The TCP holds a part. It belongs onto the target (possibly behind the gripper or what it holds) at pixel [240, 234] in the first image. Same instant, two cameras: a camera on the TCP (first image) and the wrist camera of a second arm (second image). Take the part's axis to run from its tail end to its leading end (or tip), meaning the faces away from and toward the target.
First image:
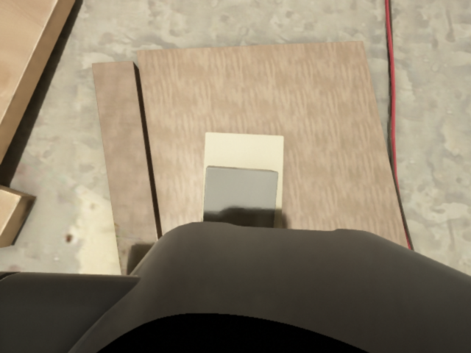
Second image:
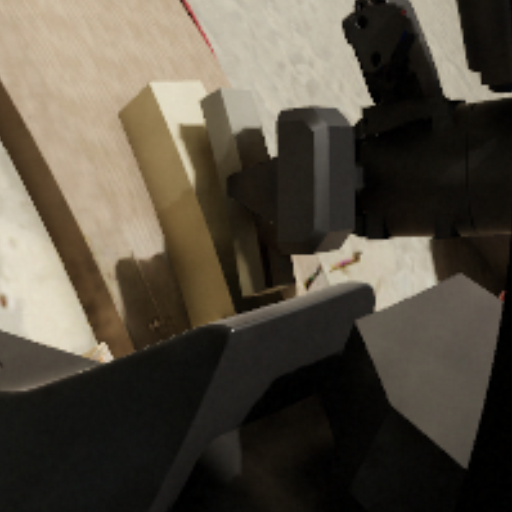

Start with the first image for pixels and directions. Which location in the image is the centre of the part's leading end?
(233, 249)
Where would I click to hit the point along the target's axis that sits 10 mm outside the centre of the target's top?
(241, 237)
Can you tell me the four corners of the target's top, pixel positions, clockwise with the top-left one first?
(204, 131), (284, 135), (279, 344), (193, 341)
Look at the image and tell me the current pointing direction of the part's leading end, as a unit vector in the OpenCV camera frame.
[-0.09, -0.10, 0.99]
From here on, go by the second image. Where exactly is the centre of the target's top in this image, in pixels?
(223, 195)
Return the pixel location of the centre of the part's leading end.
(238, 196)
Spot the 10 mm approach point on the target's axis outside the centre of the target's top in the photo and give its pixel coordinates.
(234, 186)
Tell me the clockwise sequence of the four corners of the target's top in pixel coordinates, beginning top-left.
(148, 80), (201, 79), (288, 312), (239, 328)
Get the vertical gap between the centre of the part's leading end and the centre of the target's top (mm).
14 mm
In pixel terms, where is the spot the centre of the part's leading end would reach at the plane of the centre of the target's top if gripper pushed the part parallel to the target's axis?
(223, 208)
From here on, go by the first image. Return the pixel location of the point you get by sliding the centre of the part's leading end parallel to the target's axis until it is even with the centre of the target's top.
(233, 245)
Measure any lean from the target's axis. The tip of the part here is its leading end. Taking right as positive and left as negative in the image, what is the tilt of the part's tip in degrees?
-4°
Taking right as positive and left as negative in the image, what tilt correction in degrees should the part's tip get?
4°
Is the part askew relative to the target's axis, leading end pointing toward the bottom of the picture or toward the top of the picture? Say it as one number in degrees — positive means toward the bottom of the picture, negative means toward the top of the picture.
-10
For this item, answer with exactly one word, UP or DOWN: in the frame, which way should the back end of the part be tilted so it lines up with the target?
UP
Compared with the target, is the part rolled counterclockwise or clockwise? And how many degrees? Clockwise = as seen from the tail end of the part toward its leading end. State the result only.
clockwise, 1°
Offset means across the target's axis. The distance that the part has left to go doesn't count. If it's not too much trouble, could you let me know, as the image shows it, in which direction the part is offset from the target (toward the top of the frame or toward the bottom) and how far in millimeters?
Toward the bottom of the frame, 7 mm
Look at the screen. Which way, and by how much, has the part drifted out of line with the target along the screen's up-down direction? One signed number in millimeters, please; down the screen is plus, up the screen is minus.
+7 mm
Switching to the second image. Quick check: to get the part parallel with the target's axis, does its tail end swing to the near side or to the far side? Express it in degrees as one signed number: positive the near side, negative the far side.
+2
